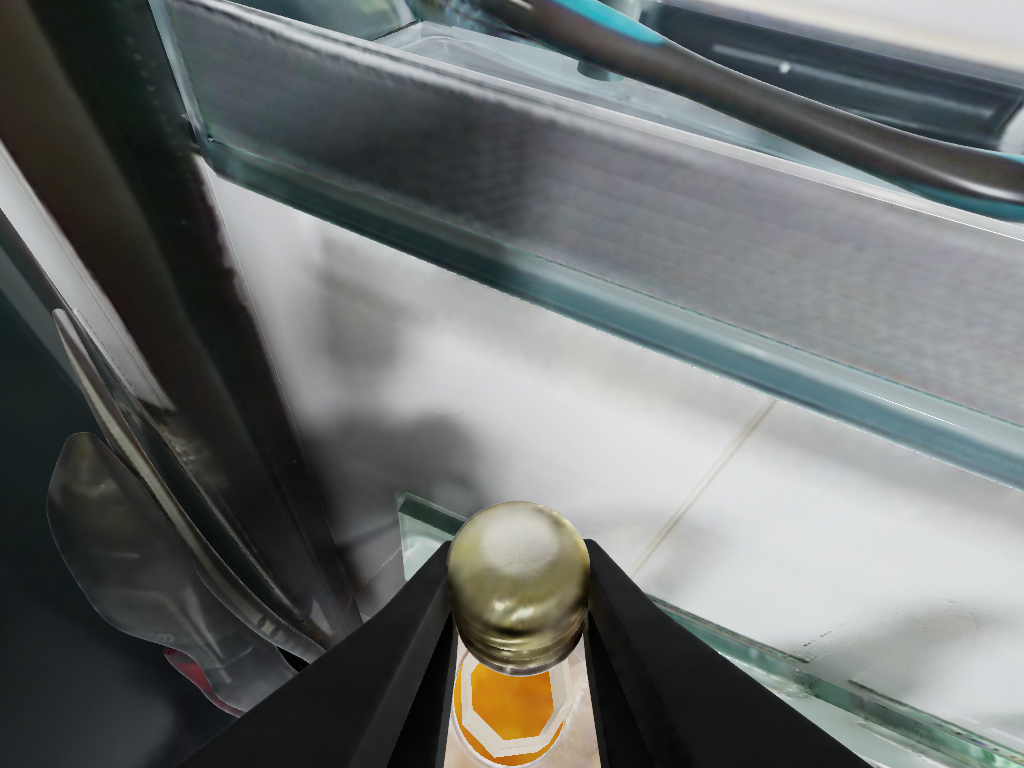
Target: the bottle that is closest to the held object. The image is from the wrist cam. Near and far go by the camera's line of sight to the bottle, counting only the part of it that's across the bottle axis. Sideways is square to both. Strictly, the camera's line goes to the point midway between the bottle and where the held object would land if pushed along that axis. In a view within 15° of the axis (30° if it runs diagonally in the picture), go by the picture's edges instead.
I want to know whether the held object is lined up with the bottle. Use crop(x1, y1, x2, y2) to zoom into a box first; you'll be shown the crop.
crop(350, 378, 740, 768)
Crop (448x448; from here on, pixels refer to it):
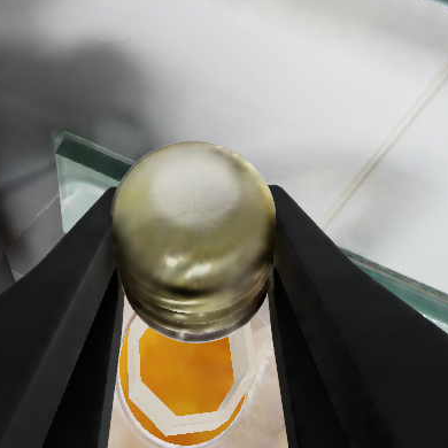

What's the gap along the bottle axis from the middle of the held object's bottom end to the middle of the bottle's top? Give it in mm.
Unclear when looking along the axis: roughly 0 to 9 mm. A look from the side would settle it.

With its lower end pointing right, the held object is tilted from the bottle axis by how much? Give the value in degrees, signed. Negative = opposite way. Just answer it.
9
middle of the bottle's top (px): [193, 346]
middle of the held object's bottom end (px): [195, 257]
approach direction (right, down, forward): [-0.12, 0.66, 0.74]

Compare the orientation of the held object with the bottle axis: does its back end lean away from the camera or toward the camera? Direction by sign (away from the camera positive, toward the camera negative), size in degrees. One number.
1
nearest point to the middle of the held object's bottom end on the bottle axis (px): [196, 341]
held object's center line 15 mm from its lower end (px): [195, 220]
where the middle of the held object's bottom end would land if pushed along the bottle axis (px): [193, 264]
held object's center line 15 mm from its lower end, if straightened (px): [207, 228]

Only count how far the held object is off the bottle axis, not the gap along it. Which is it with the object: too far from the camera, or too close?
Too far from the camera, 12 mm.

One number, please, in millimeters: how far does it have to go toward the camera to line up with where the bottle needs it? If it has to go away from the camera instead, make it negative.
+12 mm
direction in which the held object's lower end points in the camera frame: [0.01, 0.73, 0.69]
